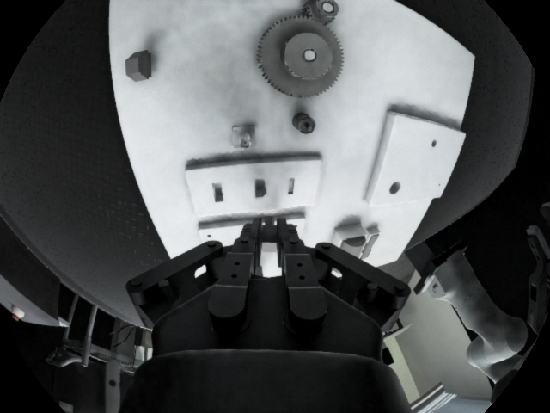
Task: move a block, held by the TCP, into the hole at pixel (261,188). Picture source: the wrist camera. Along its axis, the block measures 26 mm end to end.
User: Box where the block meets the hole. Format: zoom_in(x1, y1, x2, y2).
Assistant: zoom_in(220, 170, 320, 270)
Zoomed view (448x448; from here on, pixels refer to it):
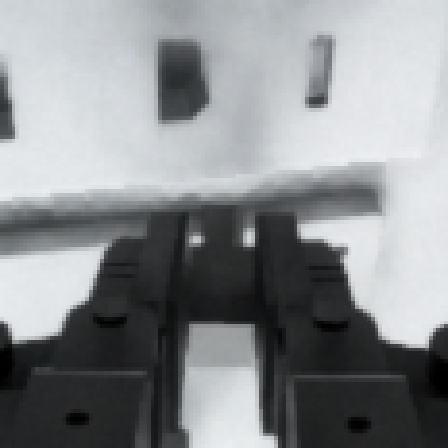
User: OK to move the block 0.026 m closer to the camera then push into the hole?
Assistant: Not yet. Tilt the block's tail end 14° right and 15° closer to the camera, pivoting on its leading end. Then make that move, and slide it straight in.
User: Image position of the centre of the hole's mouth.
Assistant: (184, 80)
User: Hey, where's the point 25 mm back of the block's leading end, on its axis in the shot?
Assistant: (221, 343)
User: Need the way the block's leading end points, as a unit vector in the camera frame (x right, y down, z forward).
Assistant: [0.01, -0.83, 0.57]
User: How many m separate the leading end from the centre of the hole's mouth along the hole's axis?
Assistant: 0.015 m
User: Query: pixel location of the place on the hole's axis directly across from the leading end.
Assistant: (195, 124)
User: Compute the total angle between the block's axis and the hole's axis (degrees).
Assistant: 21°
